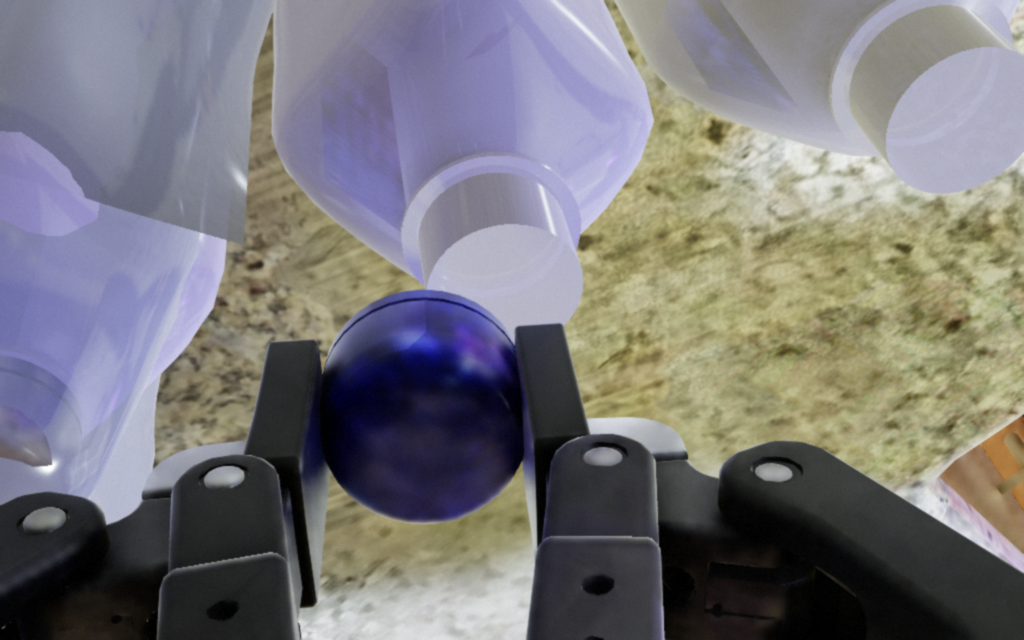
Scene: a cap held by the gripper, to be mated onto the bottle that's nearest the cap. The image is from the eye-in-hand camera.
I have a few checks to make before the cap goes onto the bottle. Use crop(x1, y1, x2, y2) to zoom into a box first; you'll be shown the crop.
crop(130, 10, 760, 640)
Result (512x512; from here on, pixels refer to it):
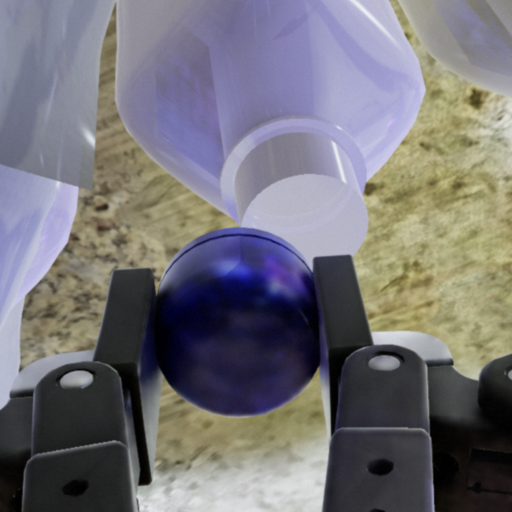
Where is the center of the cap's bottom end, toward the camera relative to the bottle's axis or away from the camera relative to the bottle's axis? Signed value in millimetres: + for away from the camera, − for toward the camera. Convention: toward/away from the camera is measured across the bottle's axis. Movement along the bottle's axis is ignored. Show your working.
Leading end at [238, 301], bottle at [305, 228]
Gap along the axis ≈ 16.2 mm
Pushed straight on, it lands at [232, 250]
Its miss has a component of 9.1 px away from the camera
Scale that way ≈ 3.97 px/mm
Offset = 9.1 / 3.97 = 2.3 mm
=> +2.3
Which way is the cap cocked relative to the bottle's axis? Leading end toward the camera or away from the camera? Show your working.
If it were straight, the cap would be seen about 40° from end-on
It's seen about 27° from end-on
Its tail end leans 40 - 27 = 13° toward the camera, so its leading end points away from the camera
=> away
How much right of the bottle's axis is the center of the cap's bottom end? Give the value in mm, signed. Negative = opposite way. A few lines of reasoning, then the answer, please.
Leading end at [238, 301], bottle at [305, 228]
Gap along the axis ≈ 16.2 mm
Pushed straight on, it lands at [232, 250]
Its miss has a component of 75.3 px left
Scale that way ≈ 4.96 px/mm
Offset = 75.3 / 4.96 = 15.2 mm
=> -15.2
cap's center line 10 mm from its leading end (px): [239, 326]
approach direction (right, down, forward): [-0.14, -0.60, 0.79]
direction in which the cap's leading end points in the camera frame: [-0.07, -0.40, 0.91]
